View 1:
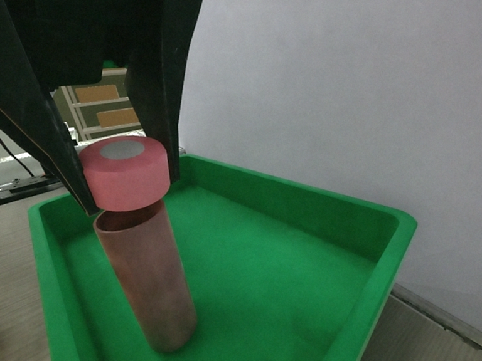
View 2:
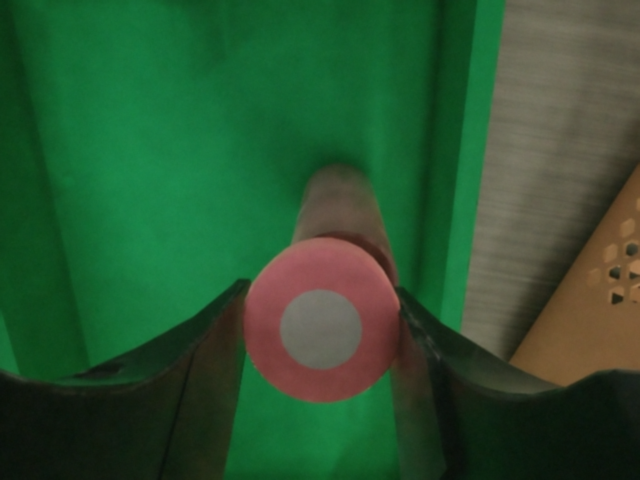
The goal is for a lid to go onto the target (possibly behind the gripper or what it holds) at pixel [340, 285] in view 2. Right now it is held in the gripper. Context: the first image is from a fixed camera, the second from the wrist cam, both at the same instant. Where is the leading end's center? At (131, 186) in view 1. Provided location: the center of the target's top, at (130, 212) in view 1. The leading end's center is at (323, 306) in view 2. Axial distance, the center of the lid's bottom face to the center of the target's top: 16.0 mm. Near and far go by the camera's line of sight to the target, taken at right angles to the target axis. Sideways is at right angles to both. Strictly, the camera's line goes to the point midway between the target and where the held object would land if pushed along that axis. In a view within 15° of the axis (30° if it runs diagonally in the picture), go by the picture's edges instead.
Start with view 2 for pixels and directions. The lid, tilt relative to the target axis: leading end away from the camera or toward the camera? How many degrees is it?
15.4° away
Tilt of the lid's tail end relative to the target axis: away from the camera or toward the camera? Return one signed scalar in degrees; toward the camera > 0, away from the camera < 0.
15.4
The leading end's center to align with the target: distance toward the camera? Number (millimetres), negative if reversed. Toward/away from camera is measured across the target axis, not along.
-1
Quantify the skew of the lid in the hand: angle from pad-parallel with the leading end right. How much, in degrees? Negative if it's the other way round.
0.0
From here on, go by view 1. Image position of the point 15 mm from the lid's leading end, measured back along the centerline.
(126, 165)
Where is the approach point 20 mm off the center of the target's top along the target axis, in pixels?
(120, 183)
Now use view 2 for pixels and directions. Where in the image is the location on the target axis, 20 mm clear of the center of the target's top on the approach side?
(341, 314)
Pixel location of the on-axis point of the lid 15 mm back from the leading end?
(322, 319)
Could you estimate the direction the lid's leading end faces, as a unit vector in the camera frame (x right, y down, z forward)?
[0.04, -0.10, 0.99]
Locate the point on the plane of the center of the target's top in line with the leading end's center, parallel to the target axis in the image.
(325, 283)
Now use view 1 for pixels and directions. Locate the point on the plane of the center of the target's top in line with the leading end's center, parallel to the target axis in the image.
(139, 208)
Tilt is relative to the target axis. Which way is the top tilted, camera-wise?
Toward the camera.
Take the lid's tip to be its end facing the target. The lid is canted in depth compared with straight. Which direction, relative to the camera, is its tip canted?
Away from the camera
